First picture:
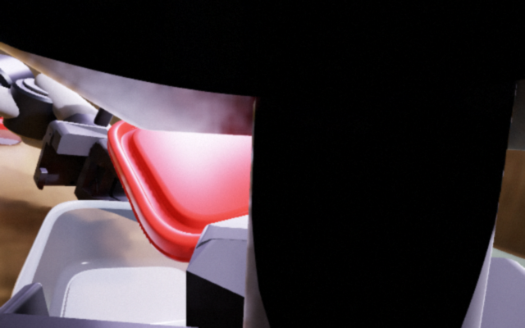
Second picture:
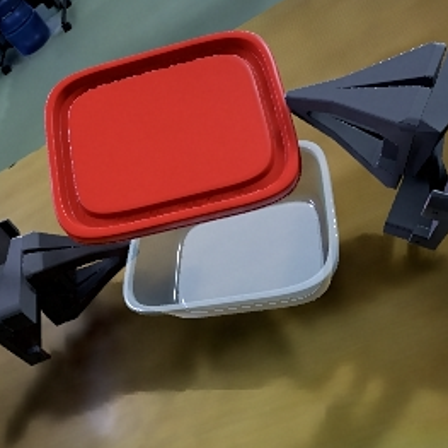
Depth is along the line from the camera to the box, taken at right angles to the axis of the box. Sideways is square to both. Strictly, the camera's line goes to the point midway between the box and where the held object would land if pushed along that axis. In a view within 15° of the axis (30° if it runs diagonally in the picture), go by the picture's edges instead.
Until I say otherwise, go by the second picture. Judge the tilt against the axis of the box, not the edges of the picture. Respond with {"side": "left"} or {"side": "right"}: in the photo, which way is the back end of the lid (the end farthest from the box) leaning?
{"side": "right"}
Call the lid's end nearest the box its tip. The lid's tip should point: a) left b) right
b
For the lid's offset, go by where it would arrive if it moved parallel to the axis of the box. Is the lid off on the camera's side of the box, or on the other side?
the other side
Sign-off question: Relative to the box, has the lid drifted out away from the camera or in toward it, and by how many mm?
Out away from the camera, 36 mm
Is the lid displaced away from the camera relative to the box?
Yes
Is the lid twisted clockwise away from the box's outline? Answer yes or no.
No
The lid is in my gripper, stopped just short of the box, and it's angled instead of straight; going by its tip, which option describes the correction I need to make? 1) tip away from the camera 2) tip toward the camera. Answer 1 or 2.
2
